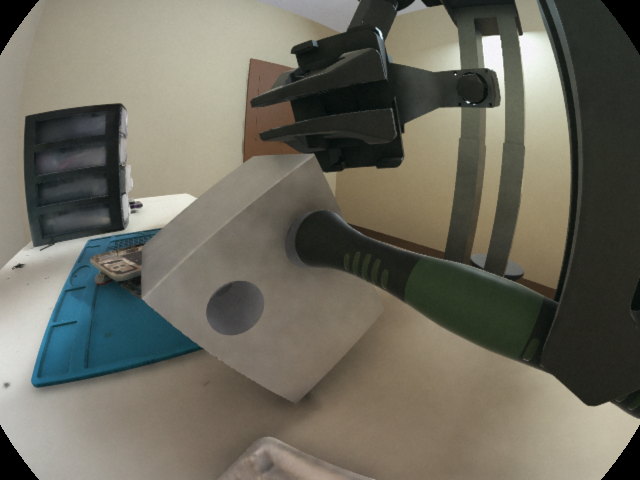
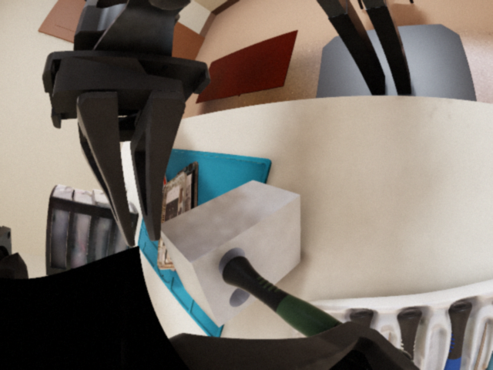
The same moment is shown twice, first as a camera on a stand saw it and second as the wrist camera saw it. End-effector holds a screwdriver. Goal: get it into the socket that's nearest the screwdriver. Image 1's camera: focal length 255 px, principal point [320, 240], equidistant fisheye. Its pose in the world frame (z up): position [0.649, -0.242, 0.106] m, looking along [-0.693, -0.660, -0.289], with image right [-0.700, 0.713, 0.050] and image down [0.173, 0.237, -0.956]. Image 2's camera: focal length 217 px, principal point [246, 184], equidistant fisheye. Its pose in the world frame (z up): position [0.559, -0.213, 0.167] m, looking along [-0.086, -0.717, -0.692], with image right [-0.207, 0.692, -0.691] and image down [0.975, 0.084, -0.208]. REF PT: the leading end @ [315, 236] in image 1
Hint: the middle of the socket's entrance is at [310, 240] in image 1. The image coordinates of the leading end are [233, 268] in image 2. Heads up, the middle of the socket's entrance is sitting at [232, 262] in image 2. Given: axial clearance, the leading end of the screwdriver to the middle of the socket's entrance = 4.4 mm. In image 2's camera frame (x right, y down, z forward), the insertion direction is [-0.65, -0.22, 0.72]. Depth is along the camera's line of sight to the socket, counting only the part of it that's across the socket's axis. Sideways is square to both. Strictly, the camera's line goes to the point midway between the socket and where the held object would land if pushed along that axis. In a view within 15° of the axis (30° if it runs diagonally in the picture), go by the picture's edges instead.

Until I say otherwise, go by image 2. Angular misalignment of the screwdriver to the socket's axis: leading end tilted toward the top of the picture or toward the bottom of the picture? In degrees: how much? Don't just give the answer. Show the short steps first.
Leading end at [233, 268]
50 mm back along its center line: [306, 318]
If it were straight, that would be at [306, 319]
The difference has a component of 1.1 px toward the top of the picture
At about 2.3 px/mm, that's 1.1 / 2.3 = 0.5 mm
Its tail end leans asin(0.5 / 50) = 1° that way, so its leading end points toward the bottom of the picture
Final answer: down, 1°
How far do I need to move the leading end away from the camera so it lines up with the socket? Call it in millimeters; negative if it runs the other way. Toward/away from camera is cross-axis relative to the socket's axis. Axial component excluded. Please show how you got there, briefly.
Image 2: leading end at [233, 268], socket at [232, 262]
Image 1: leading end at [315, 236], socket at [310, 240]
Let g be the gap along the axis, d the offset away from image 2's camera, and s the offset downward in image 2
s ≈ 2.4 mm
In image 2 it looks 2.3 mm out along the axis: 0.77 g + 0.64 d - 0.01 s = 2.3
In image 1 it looks -1.7 mm across the axis (down is positive): 1.0 d - 0.03 s = -1.7
Solving: g = 4.4 mm, d = -1.6 mm
Final answer: 1.6
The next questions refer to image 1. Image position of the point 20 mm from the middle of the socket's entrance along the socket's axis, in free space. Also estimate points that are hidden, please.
[352, 259]
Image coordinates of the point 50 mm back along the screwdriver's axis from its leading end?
[472, 303]
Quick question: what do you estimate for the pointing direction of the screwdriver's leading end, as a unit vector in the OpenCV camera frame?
[-0.61, -0.26, 0.75]
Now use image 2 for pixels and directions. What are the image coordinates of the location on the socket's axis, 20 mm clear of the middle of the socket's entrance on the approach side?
[256, 280]
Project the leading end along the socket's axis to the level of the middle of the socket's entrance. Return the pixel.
[228, 264]
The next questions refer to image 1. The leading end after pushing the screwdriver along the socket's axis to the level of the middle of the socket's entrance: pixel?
[307, 233]
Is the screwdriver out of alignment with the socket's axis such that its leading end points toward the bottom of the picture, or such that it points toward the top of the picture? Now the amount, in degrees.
0°
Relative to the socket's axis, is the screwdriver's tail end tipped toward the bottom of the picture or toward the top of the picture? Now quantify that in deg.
0°
